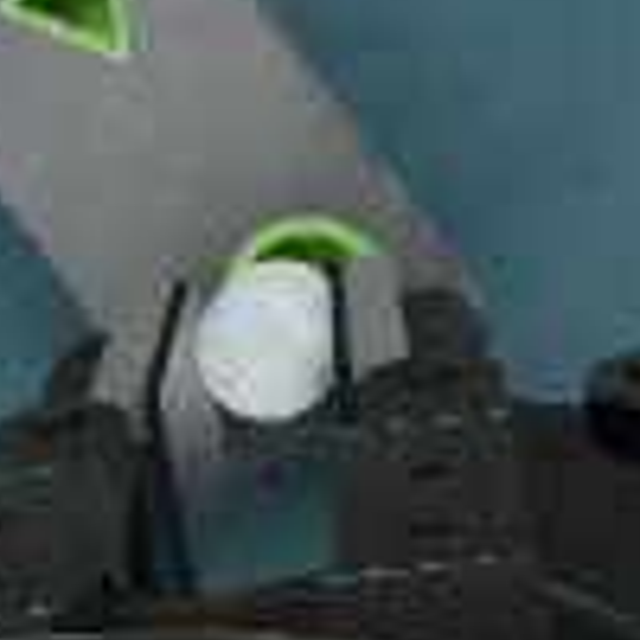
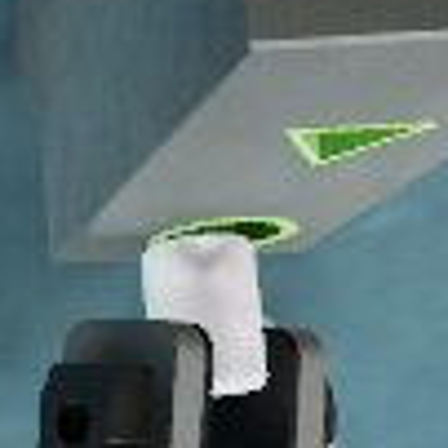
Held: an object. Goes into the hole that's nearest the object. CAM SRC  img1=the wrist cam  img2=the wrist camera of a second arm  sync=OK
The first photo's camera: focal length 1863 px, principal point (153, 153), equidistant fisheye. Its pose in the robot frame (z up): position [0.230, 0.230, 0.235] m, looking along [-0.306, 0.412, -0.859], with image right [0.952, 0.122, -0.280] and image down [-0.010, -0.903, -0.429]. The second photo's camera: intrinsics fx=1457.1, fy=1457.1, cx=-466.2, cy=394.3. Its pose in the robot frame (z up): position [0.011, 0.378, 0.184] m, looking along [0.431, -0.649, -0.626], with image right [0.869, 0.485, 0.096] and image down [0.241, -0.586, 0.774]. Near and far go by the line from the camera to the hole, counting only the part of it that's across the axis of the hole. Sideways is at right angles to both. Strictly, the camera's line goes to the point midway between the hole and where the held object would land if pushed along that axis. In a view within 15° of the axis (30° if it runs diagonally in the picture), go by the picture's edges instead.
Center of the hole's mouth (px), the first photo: (307, 303)
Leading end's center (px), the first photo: (280, 324)
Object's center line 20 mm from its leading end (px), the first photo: (267, 348)
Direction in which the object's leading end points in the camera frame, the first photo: [0.13, -0.03, 0.99]
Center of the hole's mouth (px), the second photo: (221, 236)
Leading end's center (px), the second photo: (195, 246)
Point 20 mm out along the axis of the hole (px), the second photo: (234, 372)
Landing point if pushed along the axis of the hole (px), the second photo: (195, 237)
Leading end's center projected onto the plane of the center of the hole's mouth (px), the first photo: (281, 322)
